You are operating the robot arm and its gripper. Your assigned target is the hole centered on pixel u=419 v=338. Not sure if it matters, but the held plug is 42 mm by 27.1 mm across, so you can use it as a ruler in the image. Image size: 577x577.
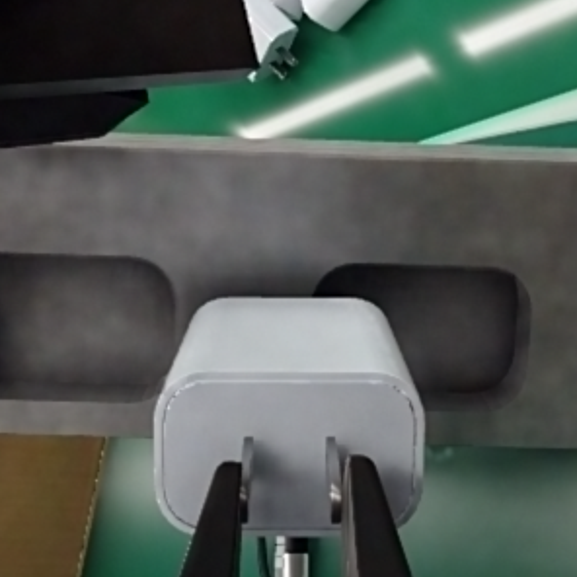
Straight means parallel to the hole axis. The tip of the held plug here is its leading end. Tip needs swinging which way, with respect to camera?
Toward the camera.
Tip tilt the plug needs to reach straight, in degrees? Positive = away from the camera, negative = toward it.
-2°
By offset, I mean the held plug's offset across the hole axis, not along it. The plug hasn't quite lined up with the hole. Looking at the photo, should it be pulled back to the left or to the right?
It should be pulled back to the right.
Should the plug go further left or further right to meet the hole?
right
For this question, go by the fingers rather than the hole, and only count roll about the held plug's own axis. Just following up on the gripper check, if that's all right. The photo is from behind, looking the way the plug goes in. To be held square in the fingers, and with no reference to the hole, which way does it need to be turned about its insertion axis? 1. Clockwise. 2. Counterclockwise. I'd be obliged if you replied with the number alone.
1
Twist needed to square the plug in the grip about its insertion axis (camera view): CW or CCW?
CW
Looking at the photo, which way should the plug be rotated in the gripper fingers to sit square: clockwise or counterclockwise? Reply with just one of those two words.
clockwise
